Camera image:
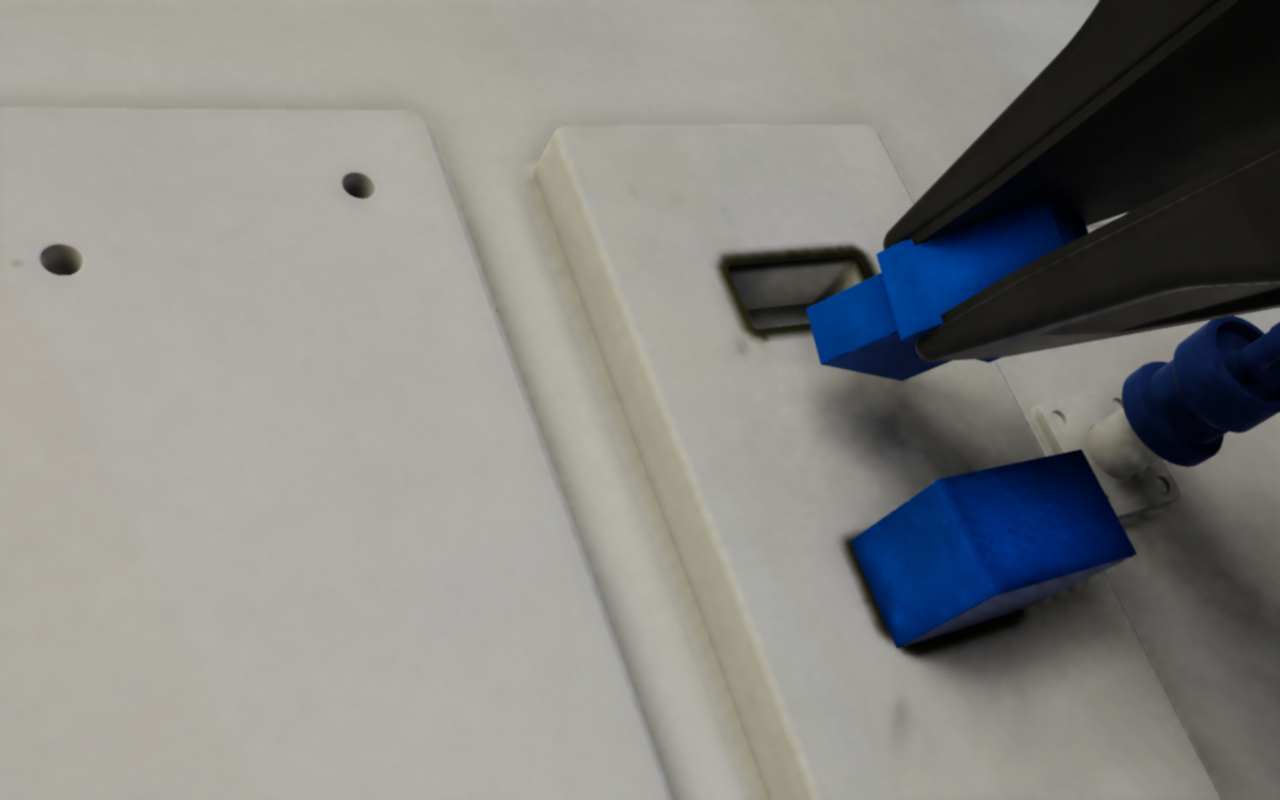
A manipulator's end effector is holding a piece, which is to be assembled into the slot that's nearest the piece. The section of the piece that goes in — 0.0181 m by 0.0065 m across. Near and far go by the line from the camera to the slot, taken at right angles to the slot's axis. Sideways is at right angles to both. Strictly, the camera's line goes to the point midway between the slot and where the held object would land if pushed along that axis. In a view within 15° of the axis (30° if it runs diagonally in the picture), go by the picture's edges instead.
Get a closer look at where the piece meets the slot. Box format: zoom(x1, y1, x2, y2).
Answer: zoom(590, 120, 1100, 630)
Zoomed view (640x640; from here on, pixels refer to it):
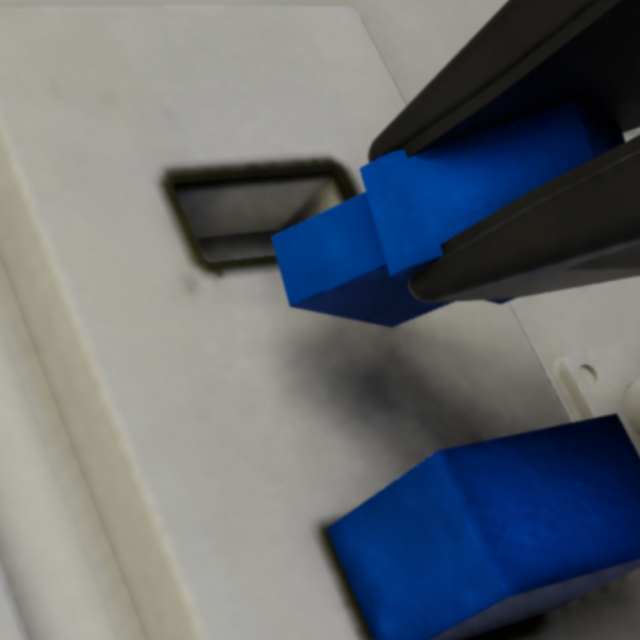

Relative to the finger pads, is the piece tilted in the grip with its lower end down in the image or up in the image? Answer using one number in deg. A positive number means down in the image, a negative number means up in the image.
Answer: 0

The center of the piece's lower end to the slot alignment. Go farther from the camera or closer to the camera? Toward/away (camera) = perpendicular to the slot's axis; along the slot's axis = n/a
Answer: farther

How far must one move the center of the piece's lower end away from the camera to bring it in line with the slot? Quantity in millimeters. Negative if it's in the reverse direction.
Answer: 10

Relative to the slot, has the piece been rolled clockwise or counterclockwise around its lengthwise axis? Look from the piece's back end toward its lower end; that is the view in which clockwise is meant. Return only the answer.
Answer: clockwise

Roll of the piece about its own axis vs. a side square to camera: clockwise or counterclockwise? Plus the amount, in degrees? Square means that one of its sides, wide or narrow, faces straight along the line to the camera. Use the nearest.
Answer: 18° clockwise

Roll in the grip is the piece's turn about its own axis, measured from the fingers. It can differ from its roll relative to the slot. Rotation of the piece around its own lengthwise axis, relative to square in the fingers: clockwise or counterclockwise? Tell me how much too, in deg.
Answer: 1° clockwise

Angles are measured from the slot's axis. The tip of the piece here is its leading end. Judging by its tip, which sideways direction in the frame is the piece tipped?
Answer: Left

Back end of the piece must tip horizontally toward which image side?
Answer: Left

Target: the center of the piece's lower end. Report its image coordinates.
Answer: (333, 284)

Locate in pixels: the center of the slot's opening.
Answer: (274, 214)

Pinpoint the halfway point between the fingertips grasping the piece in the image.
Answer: (439, 219)

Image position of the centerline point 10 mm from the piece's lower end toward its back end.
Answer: (435, 238)

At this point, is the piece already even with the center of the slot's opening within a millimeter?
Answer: no

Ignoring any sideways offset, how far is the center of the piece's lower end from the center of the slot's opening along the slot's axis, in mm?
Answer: 8 mm

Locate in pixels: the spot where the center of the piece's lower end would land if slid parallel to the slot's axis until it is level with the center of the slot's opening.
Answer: (286, 329)

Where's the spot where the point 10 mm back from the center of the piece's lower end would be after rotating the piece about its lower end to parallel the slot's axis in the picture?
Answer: (400, 221)

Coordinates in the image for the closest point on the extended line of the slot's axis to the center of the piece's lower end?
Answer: (319, 166)

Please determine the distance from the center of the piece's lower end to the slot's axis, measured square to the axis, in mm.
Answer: 13
